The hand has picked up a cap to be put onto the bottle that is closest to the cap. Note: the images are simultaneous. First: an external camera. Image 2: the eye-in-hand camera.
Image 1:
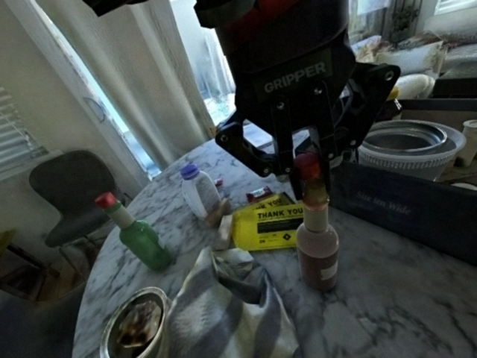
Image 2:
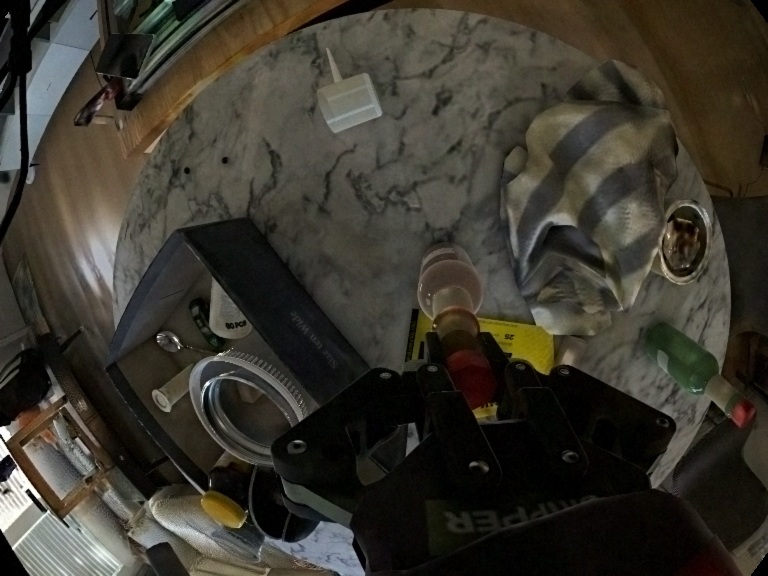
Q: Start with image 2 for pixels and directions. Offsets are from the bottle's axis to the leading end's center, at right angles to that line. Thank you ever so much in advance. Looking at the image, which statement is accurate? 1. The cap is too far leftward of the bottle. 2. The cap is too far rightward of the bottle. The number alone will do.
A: 2
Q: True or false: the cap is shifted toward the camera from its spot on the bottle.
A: False
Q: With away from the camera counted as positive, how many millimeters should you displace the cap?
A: -9 mm
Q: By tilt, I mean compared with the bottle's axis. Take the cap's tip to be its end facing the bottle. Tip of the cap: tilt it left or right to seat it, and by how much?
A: Right by 7°
